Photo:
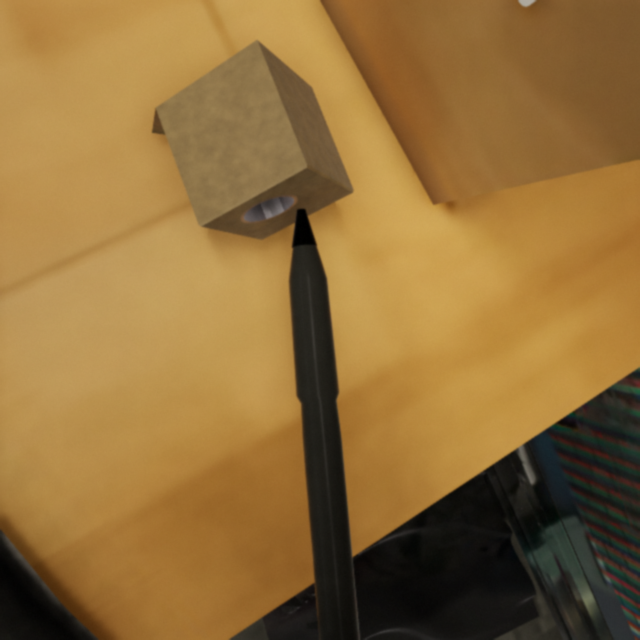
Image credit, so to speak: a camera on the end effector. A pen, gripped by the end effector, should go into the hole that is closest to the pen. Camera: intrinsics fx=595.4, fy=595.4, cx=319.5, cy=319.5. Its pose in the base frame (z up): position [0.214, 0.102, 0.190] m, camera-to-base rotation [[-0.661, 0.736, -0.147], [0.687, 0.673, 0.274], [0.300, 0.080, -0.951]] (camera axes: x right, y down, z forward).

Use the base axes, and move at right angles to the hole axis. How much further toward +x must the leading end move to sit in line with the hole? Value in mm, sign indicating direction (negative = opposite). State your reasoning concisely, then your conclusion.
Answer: Move to the right ≈ -7.7 mm, along [-0.88, 0.39, 0.26]
Move further from the camera ≈ -0.3 mm, along [-0.10, 0.38, -0.92]
x: -7.7 × -0.88 + -0.3 × -0.1 = 6.8 mm
Answer: +6.8
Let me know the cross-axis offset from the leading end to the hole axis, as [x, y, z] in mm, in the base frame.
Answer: [6.8, -3.1, -1.8]
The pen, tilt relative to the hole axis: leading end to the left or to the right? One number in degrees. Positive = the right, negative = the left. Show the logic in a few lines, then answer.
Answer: Leading end at (301, 209)
50 mm back along its center line: (318, 403)
If it were straight, that would be at (372, 391)
The difference has a component of 55.2 px to the left
At about 3.97 px/mm, that's 55.2 / 3.97 = 13.9 mm
Its back end leans asin(13.9 / 50) = 16° that way, so its leading end points to the right
Answer: +16
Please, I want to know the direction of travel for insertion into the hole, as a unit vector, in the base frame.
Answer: [-0.46, -0.84, -0.30]
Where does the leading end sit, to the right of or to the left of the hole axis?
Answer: Right
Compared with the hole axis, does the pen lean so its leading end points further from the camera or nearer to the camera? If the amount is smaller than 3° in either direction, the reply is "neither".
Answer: Nearer
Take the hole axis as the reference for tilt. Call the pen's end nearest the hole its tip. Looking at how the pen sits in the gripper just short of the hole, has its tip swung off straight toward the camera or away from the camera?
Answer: Its tip has swung 4° toward the camera.
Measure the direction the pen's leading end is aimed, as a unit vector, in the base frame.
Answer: [-0.68, -0.72, -0.15]
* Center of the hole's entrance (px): (269, 209)
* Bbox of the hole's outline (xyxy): [243, 196, 294, 221]
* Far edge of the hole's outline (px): (272, 217)
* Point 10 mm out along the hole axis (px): (282, 244)
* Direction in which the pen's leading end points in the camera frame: [-0.09, -1.00, 0.04]
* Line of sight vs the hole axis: 71°
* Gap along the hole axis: 3.1 mm
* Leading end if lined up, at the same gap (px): (273, 220)
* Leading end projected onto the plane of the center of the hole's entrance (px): (296, 198)
